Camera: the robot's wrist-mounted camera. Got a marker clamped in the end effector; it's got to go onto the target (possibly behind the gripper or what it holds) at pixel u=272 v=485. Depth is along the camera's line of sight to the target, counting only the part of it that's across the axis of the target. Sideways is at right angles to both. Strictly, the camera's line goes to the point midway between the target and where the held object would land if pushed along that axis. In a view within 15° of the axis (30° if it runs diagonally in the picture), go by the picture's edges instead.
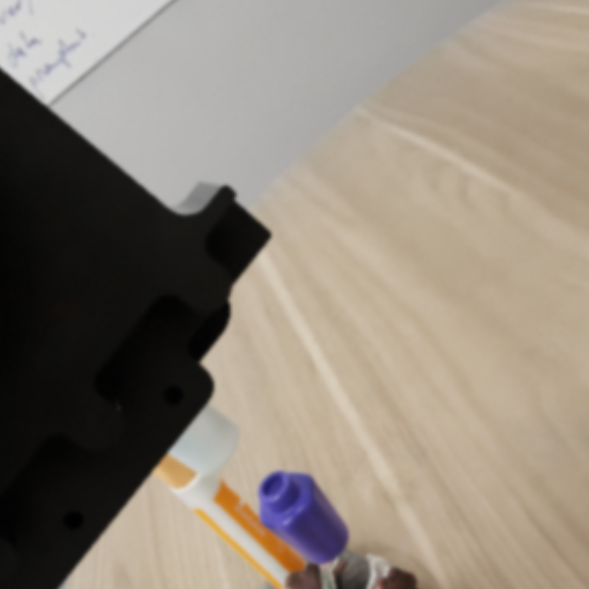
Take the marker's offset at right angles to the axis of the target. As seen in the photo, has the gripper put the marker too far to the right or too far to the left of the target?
It has put it too far to the left.
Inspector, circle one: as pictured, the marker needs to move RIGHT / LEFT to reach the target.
Right
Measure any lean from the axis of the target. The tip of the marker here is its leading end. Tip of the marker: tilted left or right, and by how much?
Right by 10°
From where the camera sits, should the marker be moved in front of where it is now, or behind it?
in front
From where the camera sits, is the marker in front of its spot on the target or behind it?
behind
